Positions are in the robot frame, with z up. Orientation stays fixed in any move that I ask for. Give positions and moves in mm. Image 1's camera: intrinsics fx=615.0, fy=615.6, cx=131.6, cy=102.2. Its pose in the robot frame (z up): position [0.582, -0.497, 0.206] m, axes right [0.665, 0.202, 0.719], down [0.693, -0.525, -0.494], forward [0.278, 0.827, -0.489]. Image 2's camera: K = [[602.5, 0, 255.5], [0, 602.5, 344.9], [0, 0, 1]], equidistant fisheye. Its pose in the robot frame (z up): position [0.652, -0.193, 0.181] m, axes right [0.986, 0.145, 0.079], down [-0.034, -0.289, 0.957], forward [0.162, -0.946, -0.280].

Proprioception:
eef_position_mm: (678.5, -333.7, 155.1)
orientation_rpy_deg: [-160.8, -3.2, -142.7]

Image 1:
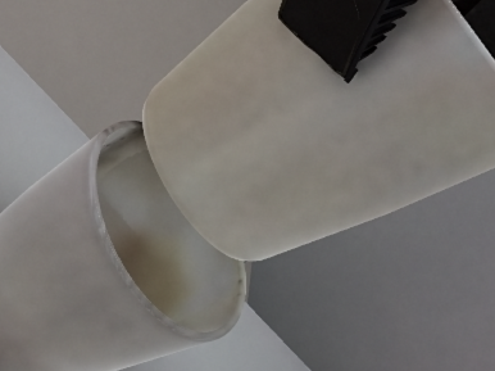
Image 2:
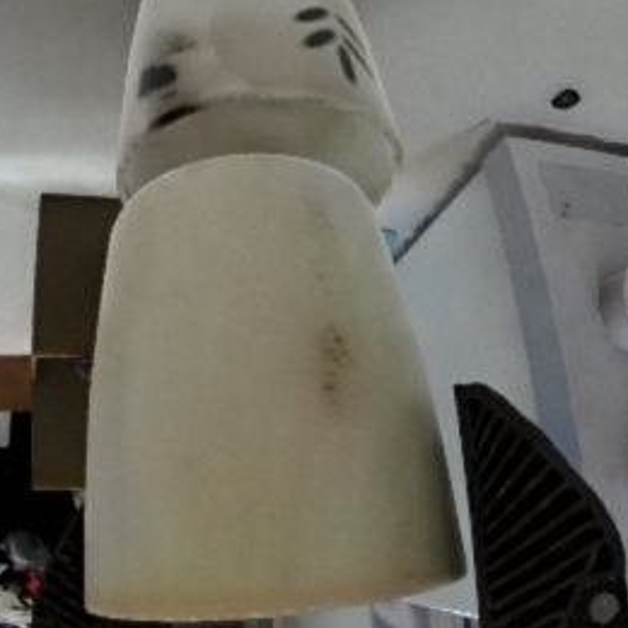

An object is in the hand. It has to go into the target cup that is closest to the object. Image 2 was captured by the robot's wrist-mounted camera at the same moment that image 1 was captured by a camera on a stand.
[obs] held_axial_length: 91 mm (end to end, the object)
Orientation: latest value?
[-160.8, -3.2, -142.7]
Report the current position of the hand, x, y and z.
(678.5, -333.7, 155.1)
